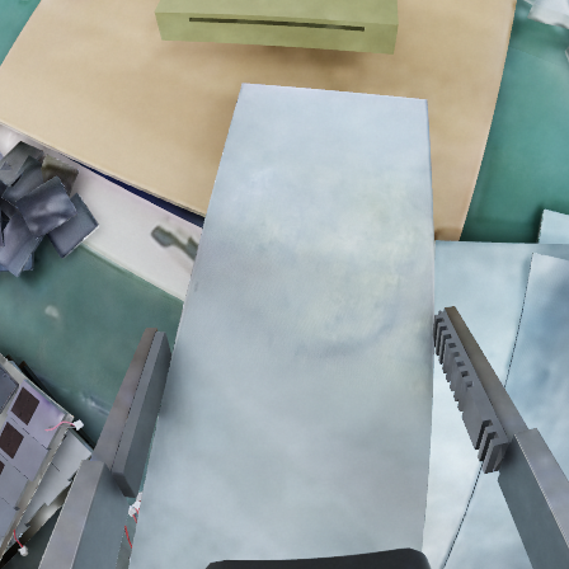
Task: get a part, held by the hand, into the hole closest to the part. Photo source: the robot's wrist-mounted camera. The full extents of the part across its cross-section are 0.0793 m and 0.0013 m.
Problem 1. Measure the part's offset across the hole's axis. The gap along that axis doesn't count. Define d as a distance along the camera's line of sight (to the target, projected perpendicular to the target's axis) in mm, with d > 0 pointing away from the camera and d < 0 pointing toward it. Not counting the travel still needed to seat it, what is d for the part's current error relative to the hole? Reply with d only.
9.2
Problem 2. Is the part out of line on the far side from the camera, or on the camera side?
On the far side from the camera, 9.2 mm.
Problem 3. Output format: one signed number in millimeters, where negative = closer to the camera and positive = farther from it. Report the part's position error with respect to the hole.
9.2
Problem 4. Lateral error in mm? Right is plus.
30.6 mm
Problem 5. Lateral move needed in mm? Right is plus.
-30.6 mm
